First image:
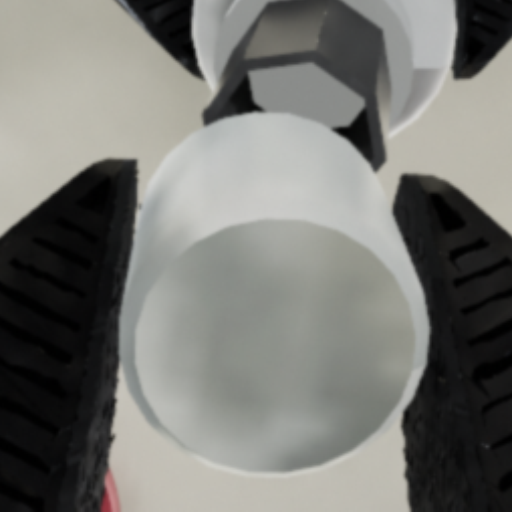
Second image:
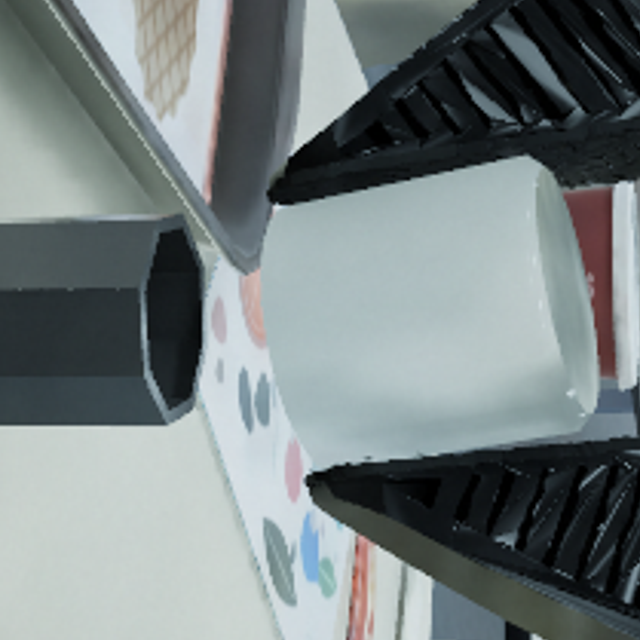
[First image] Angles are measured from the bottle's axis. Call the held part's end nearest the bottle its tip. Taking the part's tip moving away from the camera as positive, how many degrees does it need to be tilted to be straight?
-7°

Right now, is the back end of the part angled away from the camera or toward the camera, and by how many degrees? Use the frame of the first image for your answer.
Toward the camera, 7 degrees

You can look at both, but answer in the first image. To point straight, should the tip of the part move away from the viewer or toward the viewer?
toward

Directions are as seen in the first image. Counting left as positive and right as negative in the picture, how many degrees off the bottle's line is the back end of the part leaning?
-8°

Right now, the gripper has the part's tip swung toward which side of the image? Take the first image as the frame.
Left

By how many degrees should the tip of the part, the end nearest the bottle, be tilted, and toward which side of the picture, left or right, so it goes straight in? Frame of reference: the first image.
8° to the right

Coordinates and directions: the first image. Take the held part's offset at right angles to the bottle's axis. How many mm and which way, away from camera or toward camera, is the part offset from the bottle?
6.3 mm away from the camera.
